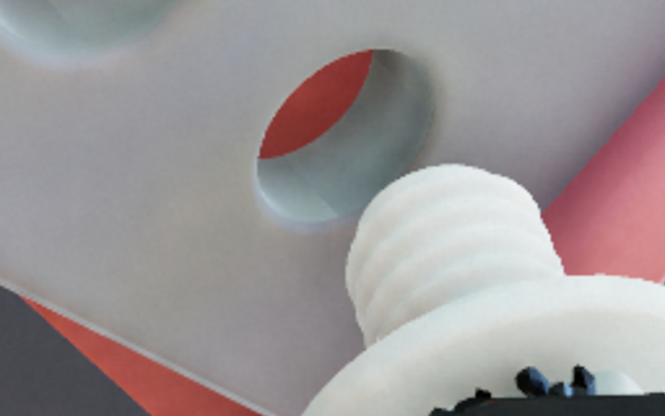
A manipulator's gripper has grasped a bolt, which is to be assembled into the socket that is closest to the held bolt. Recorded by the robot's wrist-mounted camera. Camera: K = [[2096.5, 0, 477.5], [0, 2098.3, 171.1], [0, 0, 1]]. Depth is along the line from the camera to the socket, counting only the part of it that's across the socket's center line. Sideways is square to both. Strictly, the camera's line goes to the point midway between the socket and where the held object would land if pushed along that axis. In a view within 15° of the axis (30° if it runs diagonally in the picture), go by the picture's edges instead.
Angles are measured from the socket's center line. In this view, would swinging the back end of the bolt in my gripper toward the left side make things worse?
Yes
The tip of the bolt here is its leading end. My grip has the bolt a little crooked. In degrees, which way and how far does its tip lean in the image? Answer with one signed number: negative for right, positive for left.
-17°
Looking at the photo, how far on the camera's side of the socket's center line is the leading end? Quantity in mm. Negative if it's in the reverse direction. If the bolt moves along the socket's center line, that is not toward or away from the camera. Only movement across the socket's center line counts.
-4
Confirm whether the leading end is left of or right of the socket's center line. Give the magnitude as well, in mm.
0 mm
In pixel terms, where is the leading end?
[440, 229]
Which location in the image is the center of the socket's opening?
[349, 139]
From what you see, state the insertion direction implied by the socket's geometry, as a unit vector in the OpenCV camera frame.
[-0.57, -0.54, 0.62]
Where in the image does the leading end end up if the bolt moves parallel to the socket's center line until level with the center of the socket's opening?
[371, 159]
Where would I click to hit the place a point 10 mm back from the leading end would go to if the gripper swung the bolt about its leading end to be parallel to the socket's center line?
[518, 307]
